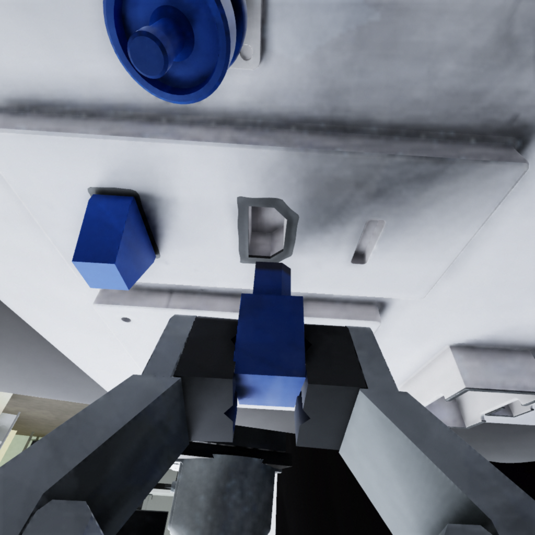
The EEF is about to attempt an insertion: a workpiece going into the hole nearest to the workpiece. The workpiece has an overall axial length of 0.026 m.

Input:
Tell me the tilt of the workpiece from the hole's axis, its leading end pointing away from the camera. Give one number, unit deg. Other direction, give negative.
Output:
-2
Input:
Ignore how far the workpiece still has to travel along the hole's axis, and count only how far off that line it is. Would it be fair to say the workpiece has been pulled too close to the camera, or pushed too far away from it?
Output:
pushed
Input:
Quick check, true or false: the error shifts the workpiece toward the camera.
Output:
False
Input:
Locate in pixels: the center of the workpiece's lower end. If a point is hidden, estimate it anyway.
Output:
[272, 283]
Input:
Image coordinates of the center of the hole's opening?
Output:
[266, 235]
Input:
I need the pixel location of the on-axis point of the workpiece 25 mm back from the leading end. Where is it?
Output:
[267, 387]
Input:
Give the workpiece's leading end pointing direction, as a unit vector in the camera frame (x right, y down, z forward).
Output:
[0.05, -0.78, 0.62]
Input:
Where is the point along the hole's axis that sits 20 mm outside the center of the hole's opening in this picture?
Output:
[262, 296]
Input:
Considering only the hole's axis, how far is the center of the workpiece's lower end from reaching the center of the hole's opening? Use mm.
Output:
12.9 mm
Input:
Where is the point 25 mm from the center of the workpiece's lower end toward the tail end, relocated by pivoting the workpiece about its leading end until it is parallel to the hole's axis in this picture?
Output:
[268, 386]
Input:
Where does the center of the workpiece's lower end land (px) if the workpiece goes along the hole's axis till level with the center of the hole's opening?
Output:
[274, 246]
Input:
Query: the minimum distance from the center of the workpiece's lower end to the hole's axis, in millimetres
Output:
4.5 mm
